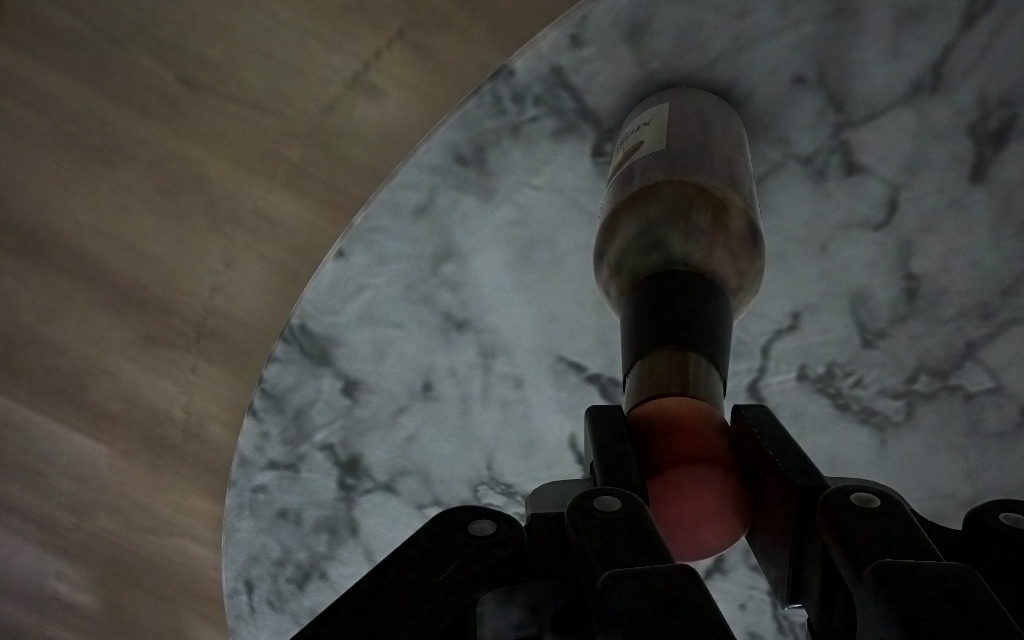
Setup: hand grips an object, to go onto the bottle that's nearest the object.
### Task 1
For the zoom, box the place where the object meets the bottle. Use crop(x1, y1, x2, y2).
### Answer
crop(580, 380, 780, 580)
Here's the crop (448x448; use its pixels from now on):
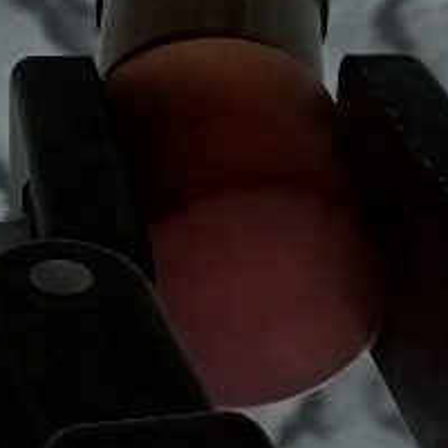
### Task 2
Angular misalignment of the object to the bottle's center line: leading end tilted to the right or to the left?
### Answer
Left
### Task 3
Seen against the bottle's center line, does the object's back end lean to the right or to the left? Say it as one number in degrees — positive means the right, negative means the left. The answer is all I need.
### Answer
10
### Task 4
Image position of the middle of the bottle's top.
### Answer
(207, 124)
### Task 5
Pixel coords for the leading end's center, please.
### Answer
(202, 153)
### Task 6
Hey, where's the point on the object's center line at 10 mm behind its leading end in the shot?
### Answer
(221, 225)
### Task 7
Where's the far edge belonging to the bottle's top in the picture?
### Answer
(204, 214)
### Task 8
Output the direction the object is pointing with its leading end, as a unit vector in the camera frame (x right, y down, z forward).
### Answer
[0.01, -0.47, 0.88]
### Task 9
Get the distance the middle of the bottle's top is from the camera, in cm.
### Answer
17.7 cm
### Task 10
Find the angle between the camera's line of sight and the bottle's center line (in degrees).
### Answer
38
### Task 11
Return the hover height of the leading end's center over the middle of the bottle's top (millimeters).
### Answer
4.3
